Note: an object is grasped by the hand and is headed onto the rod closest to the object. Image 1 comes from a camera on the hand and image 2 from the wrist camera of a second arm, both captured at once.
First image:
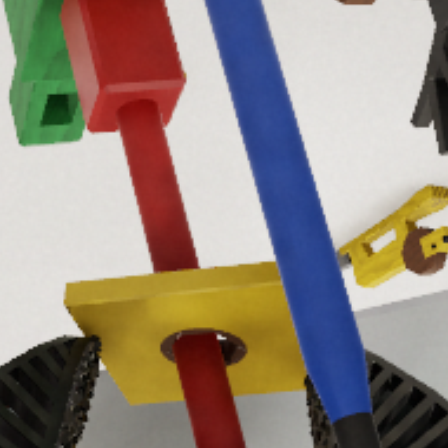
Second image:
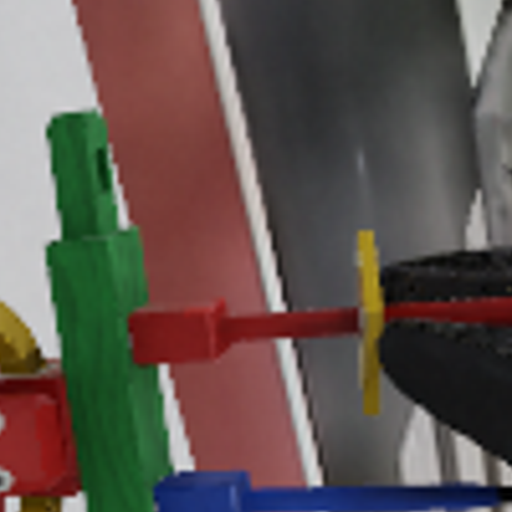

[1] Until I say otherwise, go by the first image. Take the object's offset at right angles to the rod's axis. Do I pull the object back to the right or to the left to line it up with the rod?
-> left
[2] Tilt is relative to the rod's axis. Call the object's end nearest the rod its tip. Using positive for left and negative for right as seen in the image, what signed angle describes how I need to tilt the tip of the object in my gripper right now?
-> 14°
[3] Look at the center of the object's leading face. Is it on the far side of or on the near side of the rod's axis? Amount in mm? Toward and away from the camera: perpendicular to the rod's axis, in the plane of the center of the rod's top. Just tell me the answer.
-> 1 mm to the far side
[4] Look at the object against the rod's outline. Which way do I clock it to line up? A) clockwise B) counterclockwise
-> A
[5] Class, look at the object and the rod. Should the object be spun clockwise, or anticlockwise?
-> clockwise
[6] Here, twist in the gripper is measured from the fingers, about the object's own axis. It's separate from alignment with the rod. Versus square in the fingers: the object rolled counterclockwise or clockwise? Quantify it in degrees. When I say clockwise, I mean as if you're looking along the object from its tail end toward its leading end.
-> 19° counterclockwise
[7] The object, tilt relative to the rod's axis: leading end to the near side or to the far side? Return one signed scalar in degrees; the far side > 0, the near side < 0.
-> 11
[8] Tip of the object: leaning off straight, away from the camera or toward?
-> Away
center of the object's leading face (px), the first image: (204, 325)
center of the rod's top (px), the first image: (137, 110)
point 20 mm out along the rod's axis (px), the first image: (170, 243)
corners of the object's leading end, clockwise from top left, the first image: (64, 281), (291, 257), (330, 366), (130, 384)
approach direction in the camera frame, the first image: [-0.24, -0.92, 0.32]
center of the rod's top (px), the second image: (221, 330)
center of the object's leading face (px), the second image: (360, 323)
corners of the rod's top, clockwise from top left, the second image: (208, 309), (227, 297), (234, 350), (216, 363)
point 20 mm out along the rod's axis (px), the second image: (308, 324)
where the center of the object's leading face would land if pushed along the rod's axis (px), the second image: (219, 332)
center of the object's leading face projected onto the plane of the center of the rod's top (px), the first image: (149, 109)
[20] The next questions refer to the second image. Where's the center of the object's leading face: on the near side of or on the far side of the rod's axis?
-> near side
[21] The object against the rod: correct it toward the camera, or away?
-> away
